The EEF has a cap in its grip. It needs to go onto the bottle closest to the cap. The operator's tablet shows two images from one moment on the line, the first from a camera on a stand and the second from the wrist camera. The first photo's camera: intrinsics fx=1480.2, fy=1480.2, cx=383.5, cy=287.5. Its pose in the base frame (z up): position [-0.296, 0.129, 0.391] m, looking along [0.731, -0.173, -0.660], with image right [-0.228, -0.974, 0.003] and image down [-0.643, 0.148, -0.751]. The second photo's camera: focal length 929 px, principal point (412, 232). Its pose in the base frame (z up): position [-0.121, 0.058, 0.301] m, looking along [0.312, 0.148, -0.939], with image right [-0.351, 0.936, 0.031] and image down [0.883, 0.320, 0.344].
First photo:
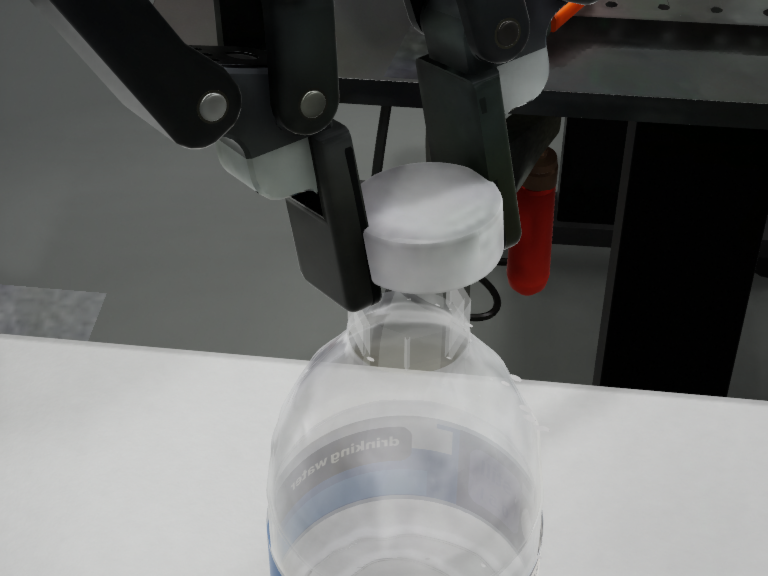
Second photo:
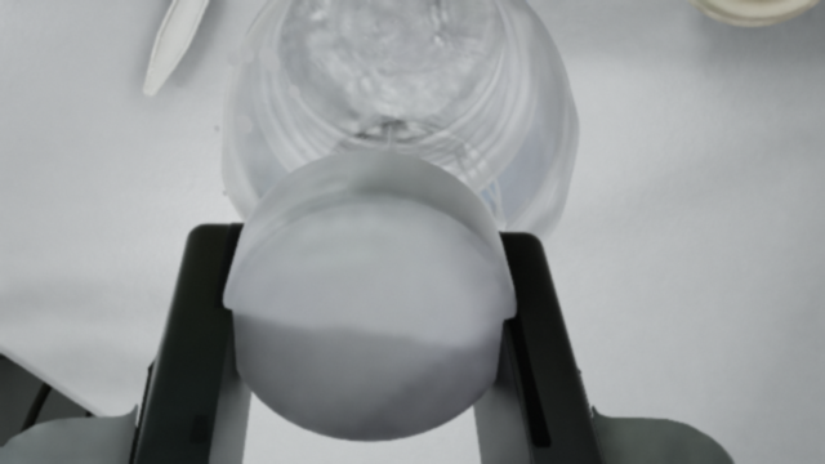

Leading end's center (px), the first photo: (427, 252)
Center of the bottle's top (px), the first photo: (408, 298)
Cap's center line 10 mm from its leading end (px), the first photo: (425, 208)
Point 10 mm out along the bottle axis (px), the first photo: (409, 259)
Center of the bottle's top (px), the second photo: (408, 238)
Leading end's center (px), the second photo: (370, 270)
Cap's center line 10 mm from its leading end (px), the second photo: (370, 318)
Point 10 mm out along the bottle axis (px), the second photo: (410, 270)
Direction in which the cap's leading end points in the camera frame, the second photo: [-0.04, -0.45, 0.89]
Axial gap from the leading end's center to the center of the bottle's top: 0.99 cm
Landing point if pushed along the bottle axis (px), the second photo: (371, 239)
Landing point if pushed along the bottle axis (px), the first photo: (426, 290)

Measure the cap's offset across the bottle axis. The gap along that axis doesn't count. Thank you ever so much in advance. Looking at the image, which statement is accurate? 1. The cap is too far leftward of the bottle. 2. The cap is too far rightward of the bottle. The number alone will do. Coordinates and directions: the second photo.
1

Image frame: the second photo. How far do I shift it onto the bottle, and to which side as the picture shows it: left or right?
4.4 mm to the right

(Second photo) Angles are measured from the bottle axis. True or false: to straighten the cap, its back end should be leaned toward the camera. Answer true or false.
true

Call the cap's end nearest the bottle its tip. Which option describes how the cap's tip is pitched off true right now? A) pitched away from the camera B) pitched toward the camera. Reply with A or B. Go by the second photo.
B

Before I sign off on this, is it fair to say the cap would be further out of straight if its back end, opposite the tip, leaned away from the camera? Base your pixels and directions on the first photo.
Yes

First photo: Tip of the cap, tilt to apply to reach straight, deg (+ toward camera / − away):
-6°
